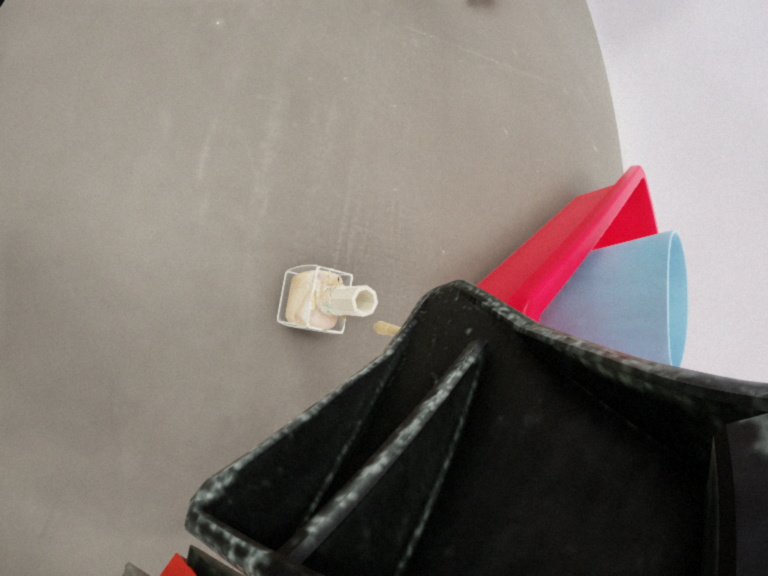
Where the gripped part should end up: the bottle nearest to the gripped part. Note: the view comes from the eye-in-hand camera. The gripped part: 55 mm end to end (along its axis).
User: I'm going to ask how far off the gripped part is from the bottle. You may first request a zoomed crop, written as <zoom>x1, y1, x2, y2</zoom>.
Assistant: <zoom>320, 270, 430, 380</zoom>
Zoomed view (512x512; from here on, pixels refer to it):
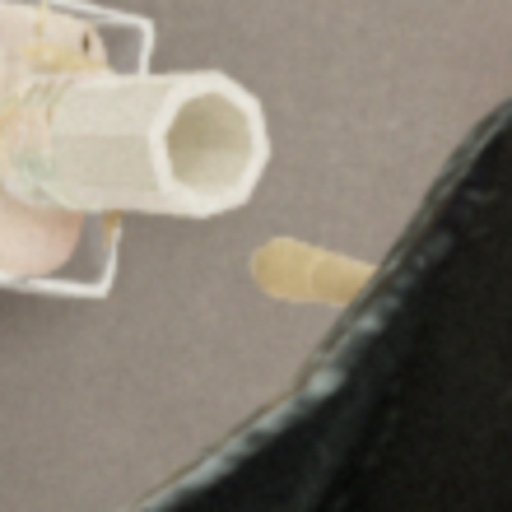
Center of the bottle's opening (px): x=209, y=144
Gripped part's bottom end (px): x=260, y=263
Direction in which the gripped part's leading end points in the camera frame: [-0.51, -0.02, 0.86]
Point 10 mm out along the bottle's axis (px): x=284, y=146
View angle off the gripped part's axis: 30 degrees
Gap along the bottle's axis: 3.5 mm
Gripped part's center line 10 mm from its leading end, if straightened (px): x=339, y=272

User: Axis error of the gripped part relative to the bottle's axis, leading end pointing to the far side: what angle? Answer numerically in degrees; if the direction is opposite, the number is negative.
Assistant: 5

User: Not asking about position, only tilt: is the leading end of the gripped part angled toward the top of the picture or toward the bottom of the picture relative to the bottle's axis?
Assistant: Up

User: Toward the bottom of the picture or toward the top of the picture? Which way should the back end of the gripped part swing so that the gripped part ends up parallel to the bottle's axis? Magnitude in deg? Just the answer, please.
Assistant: Up, 3 degrees

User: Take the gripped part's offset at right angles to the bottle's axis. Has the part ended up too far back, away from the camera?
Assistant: Yes

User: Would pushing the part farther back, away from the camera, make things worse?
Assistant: Yes
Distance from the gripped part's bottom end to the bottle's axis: 9.3 mm
